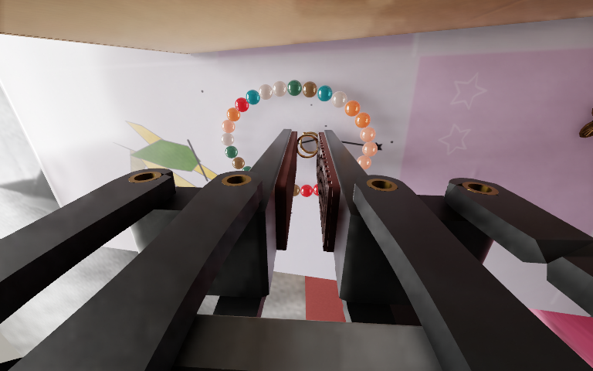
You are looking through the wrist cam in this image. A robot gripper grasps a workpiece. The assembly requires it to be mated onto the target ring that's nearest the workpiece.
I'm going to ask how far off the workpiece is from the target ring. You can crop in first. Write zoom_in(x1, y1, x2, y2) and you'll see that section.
zoom_in(270, 100, 370, 200)
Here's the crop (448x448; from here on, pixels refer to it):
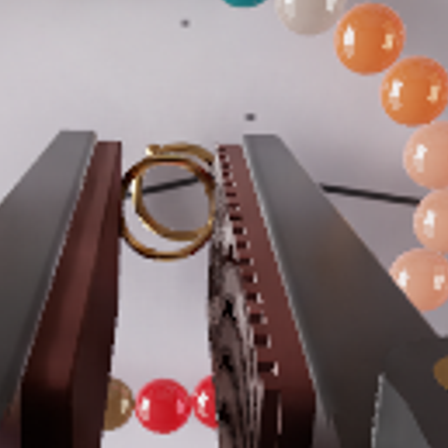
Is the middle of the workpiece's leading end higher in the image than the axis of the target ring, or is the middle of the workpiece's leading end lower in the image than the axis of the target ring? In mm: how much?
0 mm
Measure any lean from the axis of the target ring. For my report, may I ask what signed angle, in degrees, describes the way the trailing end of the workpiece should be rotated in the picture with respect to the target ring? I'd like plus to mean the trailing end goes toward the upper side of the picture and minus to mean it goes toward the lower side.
-12°
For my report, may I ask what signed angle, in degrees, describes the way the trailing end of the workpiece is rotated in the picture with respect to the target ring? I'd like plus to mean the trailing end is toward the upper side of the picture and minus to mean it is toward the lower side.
+12°
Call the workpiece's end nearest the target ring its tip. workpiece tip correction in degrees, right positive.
10
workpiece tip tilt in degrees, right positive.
-10
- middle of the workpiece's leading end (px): (169, 206)
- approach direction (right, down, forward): [0.22, -0.41, 0.88]
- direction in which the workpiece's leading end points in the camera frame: [0.04, -0.23, 0.97]
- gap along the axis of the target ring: 7 mm
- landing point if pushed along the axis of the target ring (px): (179, 192)
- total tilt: 16°
